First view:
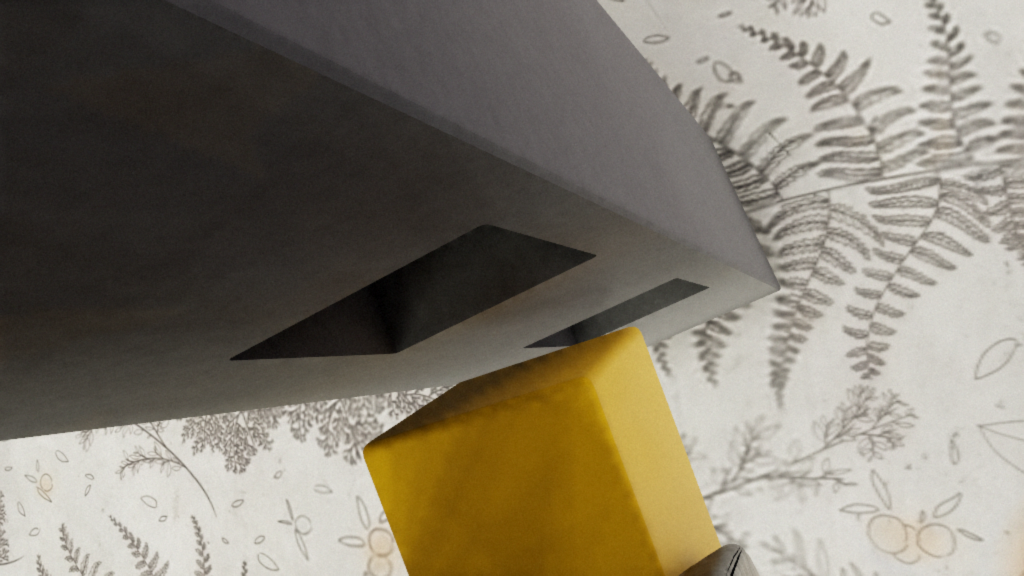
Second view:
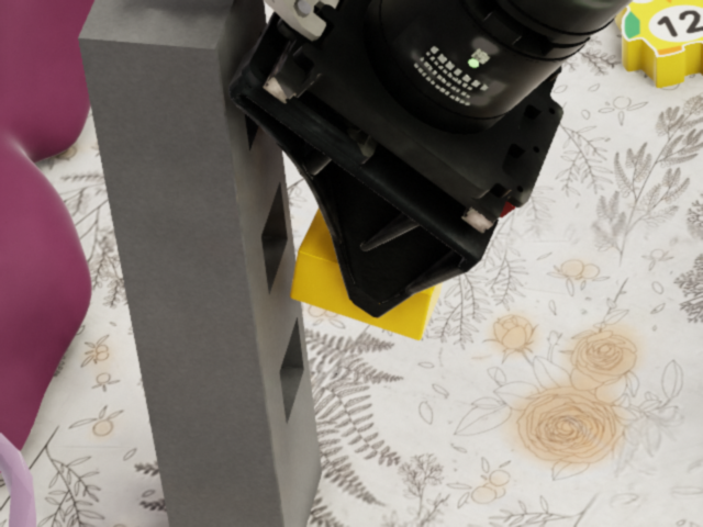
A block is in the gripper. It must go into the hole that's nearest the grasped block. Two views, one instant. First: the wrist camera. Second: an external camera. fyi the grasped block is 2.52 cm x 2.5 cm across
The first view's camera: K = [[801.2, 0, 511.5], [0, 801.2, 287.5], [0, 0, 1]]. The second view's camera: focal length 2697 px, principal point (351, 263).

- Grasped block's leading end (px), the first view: (509, 379)
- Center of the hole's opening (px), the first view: (430, 302)
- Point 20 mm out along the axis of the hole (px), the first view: (499, 490)
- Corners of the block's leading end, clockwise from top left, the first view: (356, 447), (456, 382), (638, 322), (588, 375)
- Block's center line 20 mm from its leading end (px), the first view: (575, 552)
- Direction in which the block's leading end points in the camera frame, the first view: [-0.35, -0.94, -0.02]
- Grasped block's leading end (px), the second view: (304, 251)
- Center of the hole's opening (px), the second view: (274, 238)
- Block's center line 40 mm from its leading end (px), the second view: (410, 286)
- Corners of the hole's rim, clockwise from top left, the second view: (280, 180), (287, 239), (269, 295), (261, 236)
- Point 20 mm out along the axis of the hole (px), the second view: (329, 243)
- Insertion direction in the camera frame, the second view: [-0.97, -0.10, 0.20]
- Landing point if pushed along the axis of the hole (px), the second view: (277, 248)
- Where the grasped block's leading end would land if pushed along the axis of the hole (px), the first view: (478, 297)
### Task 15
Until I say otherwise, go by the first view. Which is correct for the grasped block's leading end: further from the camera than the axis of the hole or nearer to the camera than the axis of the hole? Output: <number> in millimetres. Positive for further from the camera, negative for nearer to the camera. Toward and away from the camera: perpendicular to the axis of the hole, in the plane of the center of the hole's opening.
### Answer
6
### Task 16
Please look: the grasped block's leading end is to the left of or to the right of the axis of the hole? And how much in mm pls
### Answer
Right, 5 mm
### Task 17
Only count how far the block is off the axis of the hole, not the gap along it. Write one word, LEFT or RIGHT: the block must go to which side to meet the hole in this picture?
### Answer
LEFT
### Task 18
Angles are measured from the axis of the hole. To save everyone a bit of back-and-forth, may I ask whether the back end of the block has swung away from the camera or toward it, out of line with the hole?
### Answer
Away
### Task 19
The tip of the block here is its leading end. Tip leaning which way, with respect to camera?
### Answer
Toward the camera.
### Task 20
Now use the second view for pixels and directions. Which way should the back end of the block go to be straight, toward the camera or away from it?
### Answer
Toward the camera, by 5°.
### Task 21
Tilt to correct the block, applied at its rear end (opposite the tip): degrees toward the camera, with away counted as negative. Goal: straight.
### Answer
5°
